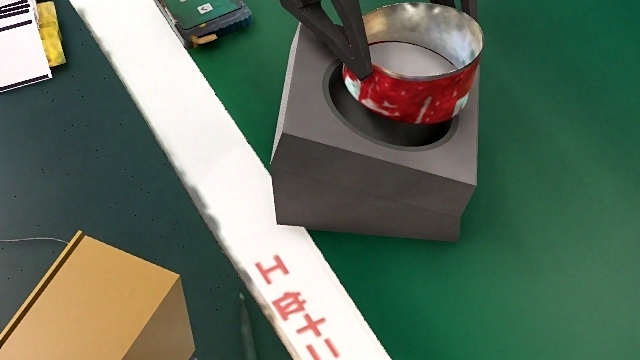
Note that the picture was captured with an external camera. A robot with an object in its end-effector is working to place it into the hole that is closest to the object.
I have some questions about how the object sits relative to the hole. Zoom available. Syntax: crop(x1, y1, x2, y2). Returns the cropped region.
crop(250, 0, 540, 290)
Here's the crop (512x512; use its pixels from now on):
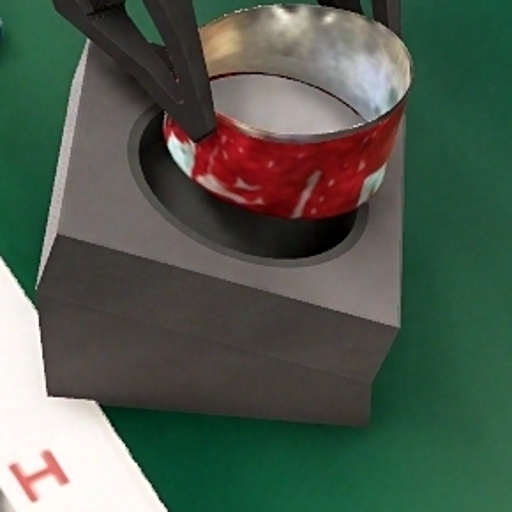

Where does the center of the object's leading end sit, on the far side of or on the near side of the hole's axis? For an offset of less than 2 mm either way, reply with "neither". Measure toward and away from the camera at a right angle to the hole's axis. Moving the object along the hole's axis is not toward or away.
far side

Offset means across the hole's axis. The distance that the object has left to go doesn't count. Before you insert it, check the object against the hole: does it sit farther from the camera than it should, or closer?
Farther

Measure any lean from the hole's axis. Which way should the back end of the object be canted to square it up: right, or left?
It should be canted right.

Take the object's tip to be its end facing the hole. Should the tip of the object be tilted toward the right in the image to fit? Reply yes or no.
no

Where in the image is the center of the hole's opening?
(249, 176)

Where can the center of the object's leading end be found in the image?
(274, 145)

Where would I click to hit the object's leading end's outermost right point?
(383, 181)

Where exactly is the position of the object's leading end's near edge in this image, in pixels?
(245, 213)

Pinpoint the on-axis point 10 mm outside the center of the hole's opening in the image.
(257, 157)

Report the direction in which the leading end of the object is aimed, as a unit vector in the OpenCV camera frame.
[-0.17, 0.72, 0.68]

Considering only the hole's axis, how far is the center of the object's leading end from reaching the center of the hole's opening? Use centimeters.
0.7 cm

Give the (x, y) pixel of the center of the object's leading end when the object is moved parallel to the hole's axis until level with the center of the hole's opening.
(269, 158)

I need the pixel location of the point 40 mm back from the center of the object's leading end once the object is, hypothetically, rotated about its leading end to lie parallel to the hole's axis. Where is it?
(309, 65)

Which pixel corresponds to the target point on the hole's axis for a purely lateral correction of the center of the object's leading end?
(254, 164)
